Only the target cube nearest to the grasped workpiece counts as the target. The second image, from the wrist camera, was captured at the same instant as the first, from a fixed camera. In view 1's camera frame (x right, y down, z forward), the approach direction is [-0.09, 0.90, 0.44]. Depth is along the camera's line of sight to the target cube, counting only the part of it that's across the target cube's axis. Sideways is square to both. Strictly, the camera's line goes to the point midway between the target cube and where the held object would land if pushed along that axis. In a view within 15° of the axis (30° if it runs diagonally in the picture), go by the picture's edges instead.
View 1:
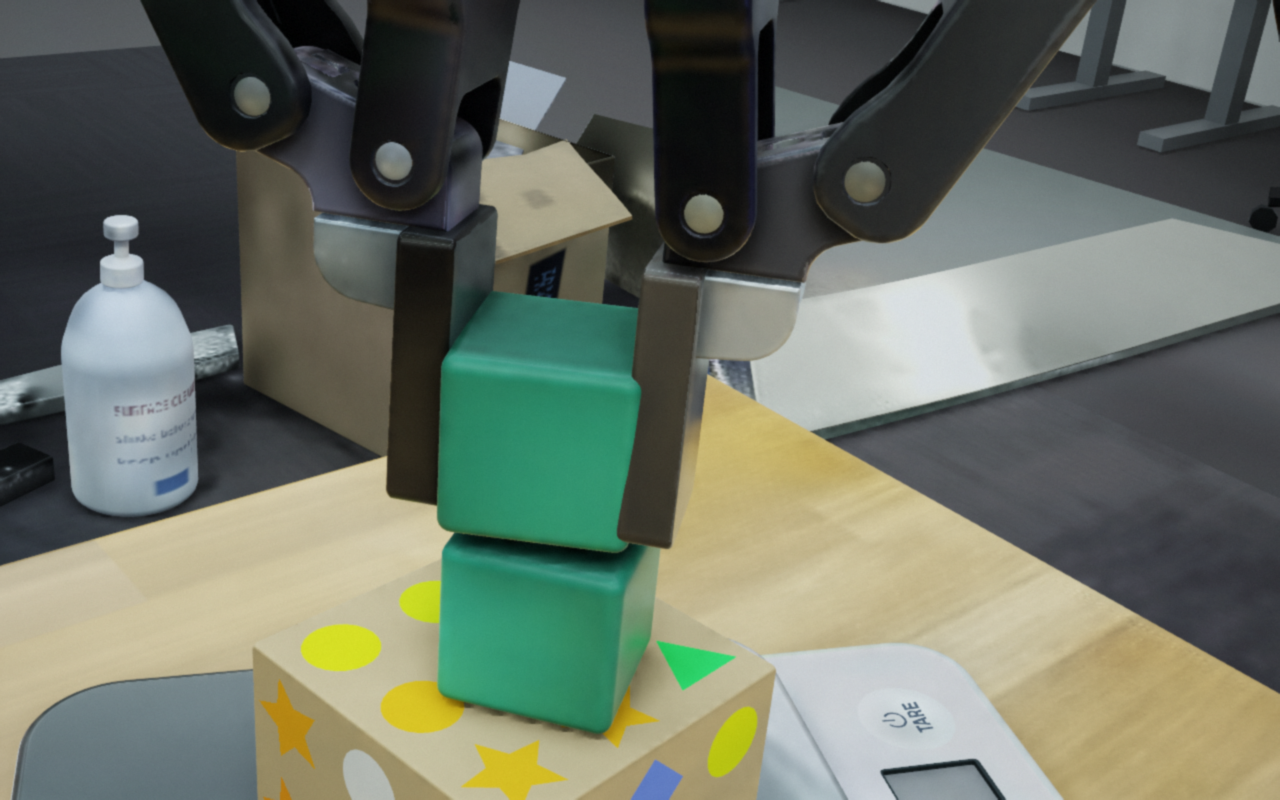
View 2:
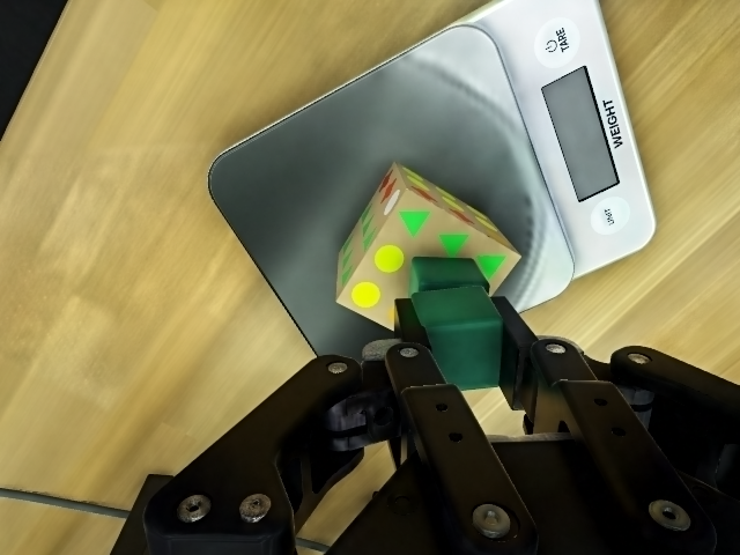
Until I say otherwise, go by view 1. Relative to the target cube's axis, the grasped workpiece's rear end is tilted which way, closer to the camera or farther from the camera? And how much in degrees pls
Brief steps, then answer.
Leading end at [545, 500]
20 mm back along its center line: [554, 369]
If it were straight, that would be at [554, 370]
The difference has a component of 0.5 px farther from the camera
At about 3.19 px/mm, that's 0.5 / 3.19 = 0.2 mm
Its rear end leans asin(0.2 / 20) = 1° that way, so its leading end points closer to the camera
Final answer: Farther, 1°
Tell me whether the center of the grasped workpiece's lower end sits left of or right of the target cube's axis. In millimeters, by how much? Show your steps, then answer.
Leading end at [545, 500], target cube at [557, 519]
Gap along the axis ≈ 2.9 mm
Pushed straight on, it lands at [544, 518]
Its miss has a component of 13.7 px left
Scale that way ≈ 7.18 px/mm
Offset = 13.7 / 7.18 = 1.9 mm
Final answer: Left, 1.9 mm
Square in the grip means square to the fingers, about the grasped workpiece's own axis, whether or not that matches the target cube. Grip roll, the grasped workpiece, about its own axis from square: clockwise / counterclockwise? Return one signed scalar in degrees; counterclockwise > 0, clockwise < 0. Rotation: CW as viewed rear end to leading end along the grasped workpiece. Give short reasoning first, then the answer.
Across its leading end, its midline runs from [454, 488] to [636, 511]
Square in the fingers, that would run from [457, 484] to [635, 516]
So it's rolled about 5° counterclockwise
Final answer: 5
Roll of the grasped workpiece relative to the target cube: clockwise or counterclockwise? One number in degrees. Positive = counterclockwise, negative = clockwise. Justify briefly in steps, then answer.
Across its leading end, its midline runs from [454, 488] to [636, 511]
Matched to the target cube, that would run from [458, 482] to [634, 518]
So it's rolled about 9° counterclockwise
Final answer: 9
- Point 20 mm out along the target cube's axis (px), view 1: [567, 391]
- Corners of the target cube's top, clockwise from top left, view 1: [502, 462], [667, 495], [621, 585], [439, 545]
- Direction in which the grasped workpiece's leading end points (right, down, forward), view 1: [-0.09, 0.90, 0.43]
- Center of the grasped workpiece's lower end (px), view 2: [447, 319]
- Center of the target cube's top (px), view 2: [451, 314]
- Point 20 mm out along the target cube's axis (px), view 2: [463, 344]
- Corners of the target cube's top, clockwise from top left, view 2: [420, 281], [491, 284], [480, 345], [413, 343]
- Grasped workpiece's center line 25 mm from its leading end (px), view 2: [462, 358]
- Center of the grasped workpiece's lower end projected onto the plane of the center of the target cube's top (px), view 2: [446, 315]
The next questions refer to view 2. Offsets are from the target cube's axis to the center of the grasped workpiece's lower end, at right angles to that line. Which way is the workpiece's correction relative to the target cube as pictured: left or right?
Right
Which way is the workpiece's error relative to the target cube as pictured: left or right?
Left
